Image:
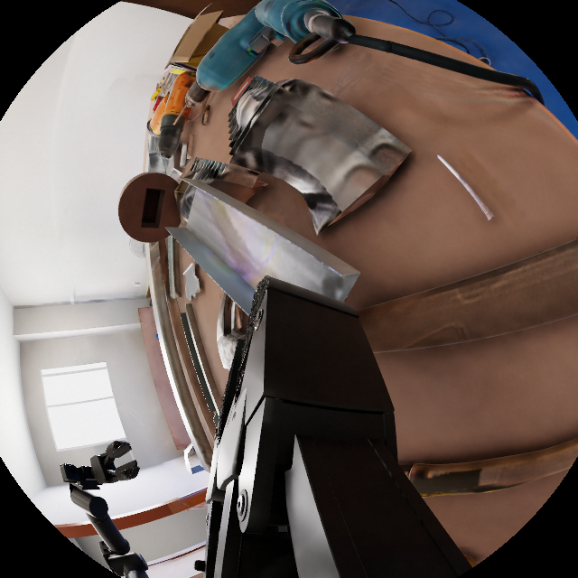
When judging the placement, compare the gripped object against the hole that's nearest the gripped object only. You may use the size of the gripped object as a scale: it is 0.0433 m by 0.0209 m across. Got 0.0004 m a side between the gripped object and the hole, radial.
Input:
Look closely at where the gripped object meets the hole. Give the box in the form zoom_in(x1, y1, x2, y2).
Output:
zoom_in(90, 120, 300, 330)
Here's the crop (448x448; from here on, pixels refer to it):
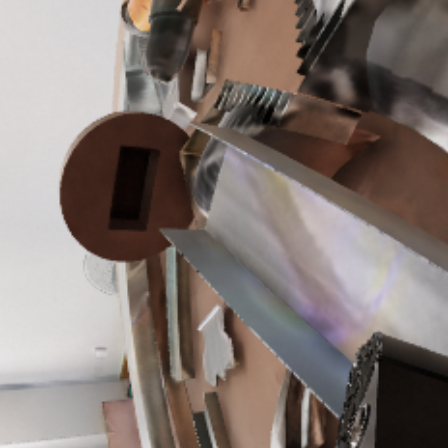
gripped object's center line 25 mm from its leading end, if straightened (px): (214, 191)
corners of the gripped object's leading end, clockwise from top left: (186, 120), (234, 129), (205, 231), (159, 229)
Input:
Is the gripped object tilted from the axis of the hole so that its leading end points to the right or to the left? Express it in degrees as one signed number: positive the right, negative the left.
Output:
-5.2
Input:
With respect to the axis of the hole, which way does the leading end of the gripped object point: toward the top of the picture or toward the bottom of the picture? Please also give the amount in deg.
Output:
8.6 degrees up
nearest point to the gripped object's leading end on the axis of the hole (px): (162, 225)
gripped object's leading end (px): (195, 178)
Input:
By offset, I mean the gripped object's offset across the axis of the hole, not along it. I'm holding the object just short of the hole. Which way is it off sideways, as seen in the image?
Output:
Right.
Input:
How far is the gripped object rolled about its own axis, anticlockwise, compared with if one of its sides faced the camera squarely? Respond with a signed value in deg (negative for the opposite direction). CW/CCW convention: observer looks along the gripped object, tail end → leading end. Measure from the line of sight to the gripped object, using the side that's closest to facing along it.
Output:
26.8
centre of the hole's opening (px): (133, 189)
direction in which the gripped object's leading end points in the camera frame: [-0.70, -0.55, 0.46]
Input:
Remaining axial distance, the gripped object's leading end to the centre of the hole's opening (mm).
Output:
Hard to tell when looking along the axis: probably 60 to 88 mm. A look from the side would settle it.
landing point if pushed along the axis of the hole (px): (158, 154)
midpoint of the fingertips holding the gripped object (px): (385, 430)
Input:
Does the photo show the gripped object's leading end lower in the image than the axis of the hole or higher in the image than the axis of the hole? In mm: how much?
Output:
13.8 mm higher
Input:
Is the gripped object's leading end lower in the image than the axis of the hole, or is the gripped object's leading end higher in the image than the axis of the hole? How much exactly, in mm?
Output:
13.8 mm higher
